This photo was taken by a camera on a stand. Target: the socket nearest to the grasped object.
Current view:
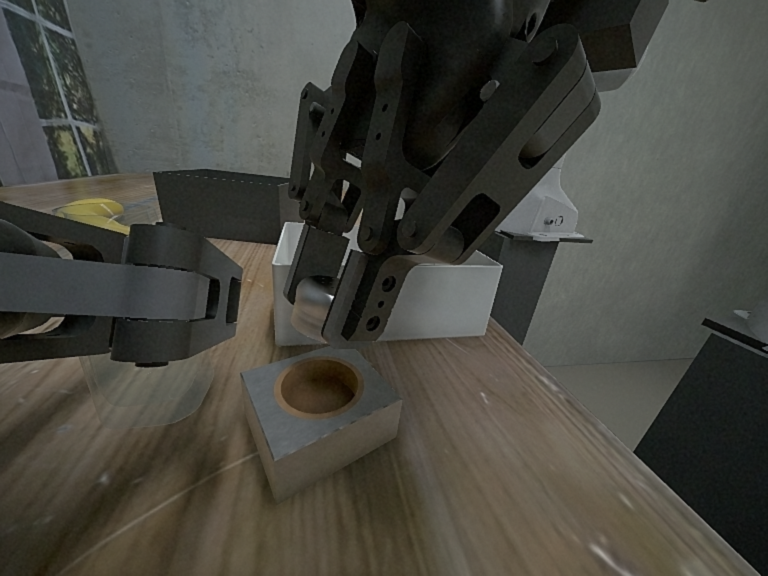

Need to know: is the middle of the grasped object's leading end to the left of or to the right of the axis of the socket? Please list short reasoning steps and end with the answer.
Leading end at (328, 326), socket at (320, 383)
Gap along the axis ≈ 26.8 mm
Pushed straight in, it lands at (326, 372)
Its miss has a component of 5.9 px to the right
Scale that way ≈ 2.12 px/mm
Offset = 5.9 / 2.12 = 2.8 mm
Answer: Right

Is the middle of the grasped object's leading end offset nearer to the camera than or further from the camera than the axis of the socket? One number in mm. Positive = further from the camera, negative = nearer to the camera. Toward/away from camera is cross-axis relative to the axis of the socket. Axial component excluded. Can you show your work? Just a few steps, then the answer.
Leading end at (328, 326), socket at (320, 383)
Gap along the axis ≈ 26.8 mm
Pushed straight in, it lands at (326, 372)
Its miss has a component of 10.9 px further from the camera
Scale that way ≈ 1.44 px/mm
Offset = 10.9 / 1.44 = 7.6 mm
Answer: 7.6

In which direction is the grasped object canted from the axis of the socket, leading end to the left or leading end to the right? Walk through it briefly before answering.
Leading end at (328, 326)
10 mm back along its center line: (333, 306)
If it were straight, that would be at (328, 306)
The difference has a component of 5.1 px to the right
At about 2.28 px/mm, that's 5.1 / 2.28 = 2.2 mm
Its top leans asin(2.2 / 10) = 13° that way, so its leading end points to the left
Answer: Left

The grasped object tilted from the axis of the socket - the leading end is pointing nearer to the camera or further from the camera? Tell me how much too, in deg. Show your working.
If it were straight, the grasped object would be seen about 58° from end-on
It's seen about 66° from end-on
Its top leans 66 - 58 = 8° further from the camera, so its leading end points nearer to the camera
Answer: Nearer, 8 degrees

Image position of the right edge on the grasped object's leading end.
(362, 333)

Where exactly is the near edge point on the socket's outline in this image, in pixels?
(319, 413)

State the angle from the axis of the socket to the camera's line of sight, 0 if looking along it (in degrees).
48 degrees

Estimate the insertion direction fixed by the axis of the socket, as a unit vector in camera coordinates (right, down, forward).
[-0.10, 0.91, 0.41]

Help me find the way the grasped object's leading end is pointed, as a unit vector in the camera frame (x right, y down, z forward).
[-0.29, 0.93, 0.23]
